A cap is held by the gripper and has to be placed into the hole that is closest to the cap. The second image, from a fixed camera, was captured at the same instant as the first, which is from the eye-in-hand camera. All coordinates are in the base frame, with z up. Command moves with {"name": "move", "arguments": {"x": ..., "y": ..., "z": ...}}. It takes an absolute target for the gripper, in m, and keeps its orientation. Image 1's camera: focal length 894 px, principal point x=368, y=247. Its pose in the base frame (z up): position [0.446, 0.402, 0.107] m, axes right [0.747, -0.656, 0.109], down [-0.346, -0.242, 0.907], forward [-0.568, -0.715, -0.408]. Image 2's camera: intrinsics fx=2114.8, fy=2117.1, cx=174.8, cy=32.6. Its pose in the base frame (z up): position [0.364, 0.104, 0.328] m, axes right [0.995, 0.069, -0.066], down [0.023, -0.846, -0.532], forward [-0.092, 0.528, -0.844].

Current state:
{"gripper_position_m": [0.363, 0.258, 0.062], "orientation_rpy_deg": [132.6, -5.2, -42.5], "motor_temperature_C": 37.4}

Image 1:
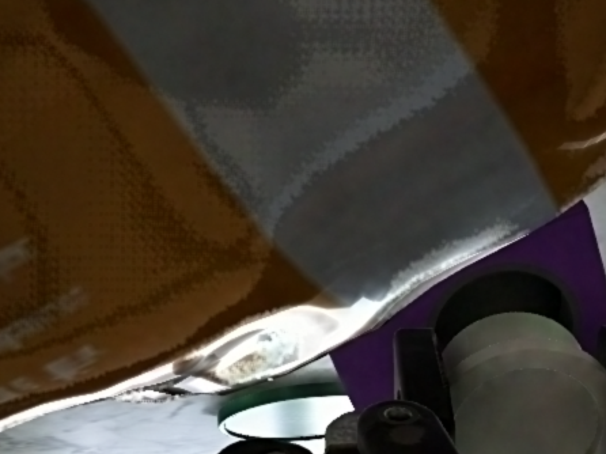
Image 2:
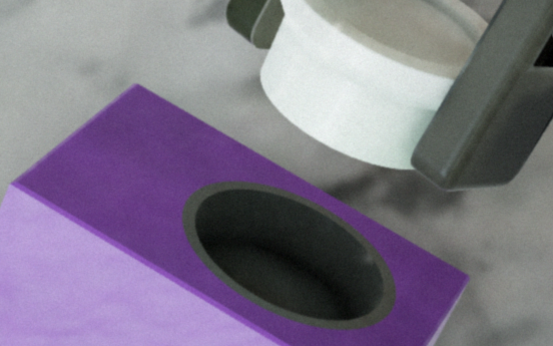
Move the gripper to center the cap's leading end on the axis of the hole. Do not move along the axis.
{"name": "move", "arguments": {"x": 0.363, "y": 0.253, "z": 0.065}}
